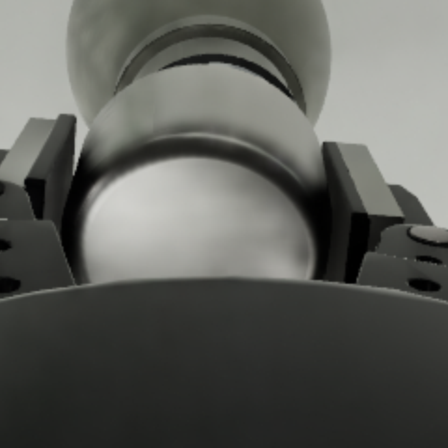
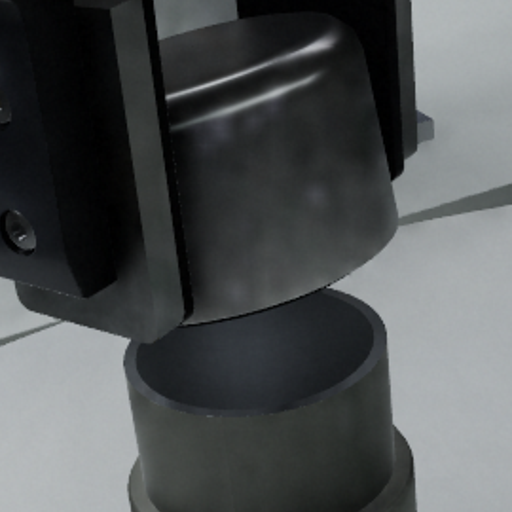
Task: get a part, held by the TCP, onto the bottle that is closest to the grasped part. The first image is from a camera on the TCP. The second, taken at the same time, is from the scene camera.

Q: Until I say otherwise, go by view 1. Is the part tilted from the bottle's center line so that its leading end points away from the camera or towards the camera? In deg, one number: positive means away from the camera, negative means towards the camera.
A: -10
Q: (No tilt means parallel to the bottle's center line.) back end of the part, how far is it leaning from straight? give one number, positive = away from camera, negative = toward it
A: +10°
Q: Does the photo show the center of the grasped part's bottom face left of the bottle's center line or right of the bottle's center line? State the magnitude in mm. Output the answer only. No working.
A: Left, 2.1 mm
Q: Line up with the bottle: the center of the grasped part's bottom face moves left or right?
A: Right
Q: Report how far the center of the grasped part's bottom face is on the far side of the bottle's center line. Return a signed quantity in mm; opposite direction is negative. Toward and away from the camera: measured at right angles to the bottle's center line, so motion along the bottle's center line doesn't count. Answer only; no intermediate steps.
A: +1.9
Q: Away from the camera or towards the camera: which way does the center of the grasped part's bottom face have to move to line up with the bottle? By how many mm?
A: Towards, 1.9 mm
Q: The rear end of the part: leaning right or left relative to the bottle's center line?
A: Left
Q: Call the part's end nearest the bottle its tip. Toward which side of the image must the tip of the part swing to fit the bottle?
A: Left
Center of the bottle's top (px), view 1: (212, 146)
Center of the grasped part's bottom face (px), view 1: (202, 174)
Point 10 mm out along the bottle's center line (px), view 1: (214, 162)
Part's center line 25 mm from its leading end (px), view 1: (198, 254)
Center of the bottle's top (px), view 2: (252, 344)
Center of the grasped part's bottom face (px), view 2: (238, 268)
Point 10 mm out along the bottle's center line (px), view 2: (244, 272)
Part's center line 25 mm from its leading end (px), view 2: (185, 68)
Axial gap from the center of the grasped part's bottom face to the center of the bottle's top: 9.2 mm
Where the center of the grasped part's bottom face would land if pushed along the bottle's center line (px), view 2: (246, 334)
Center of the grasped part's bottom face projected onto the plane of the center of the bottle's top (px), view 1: (201, 159)
